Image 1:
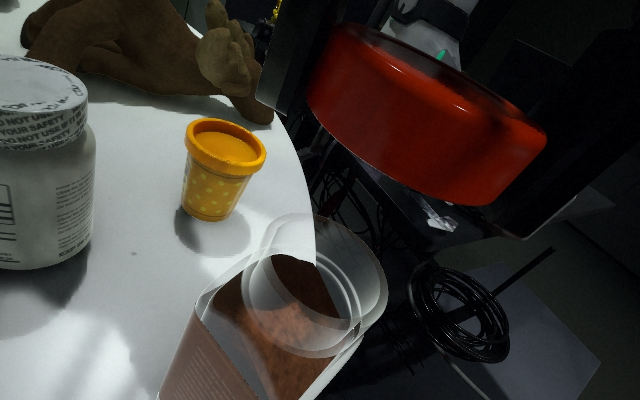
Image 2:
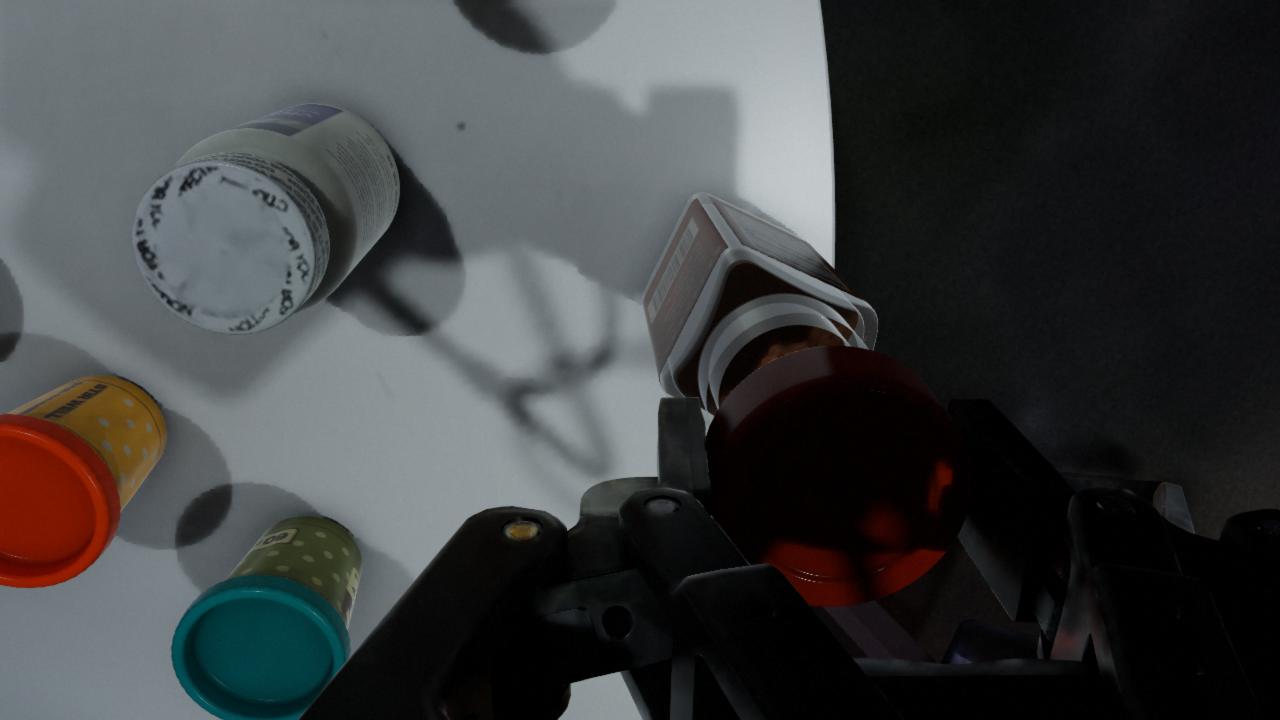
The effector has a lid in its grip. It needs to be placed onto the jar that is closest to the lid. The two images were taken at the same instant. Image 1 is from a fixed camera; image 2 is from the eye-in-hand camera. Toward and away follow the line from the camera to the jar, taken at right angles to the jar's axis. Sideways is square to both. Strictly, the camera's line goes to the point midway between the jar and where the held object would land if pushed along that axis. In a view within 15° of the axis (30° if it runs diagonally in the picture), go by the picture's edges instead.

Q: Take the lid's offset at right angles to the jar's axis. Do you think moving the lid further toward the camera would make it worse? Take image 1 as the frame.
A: No
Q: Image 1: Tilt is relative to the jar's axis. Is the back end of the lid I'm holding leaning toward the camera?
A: Yes.
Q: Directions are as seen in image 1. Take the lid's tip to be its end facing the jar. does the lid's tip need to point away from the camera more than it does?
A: no
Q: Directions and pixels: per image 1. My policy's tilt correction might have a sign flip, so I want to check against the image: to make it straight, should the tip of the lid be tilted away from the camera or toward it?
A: The tip should be tilted toward the camera.
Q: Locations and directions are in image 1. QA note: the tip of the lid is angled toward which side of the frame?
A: Right
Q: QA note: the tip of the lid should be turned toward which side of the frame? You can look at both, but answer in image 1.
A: Left
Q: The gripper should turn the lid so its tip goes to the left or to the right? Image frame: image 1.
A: So the tip goes to the left.
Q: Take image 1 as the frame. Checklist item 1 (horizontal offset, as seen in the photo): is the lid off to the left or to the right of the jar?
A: Left
